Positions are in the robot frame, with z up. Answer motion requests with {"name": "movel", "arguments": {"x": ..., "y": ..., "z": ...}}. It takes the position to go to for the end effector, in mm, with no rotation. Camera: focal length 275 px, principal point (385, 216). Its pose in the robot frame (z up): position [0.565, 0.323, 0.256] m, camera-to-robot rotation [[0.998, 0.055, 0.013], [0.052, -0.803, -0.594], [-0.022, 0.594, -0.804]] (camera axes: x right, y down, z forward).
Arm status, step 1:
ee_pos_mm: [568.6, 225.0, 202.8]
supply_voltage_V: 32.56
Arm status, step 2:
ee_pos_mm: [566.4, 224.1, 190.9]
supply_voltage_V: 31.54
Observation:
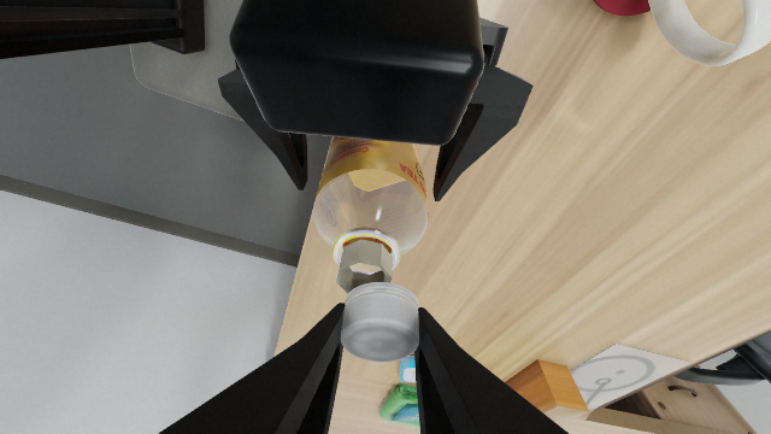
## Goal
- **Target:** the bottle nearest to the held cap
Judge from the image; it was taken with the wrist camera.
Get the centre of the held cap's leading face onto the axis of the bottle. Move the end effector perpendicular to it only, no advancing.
{"name": "movel", "arguments": {"x": 558.4, "y": 228.4, "z": 190.9}}

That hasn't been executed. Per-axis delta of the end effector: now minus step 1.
[-2.2, -0.9, -11.9]

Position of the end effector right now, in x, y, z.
[566.4, 224.1, 190.9]

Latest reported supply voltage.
31.54 V
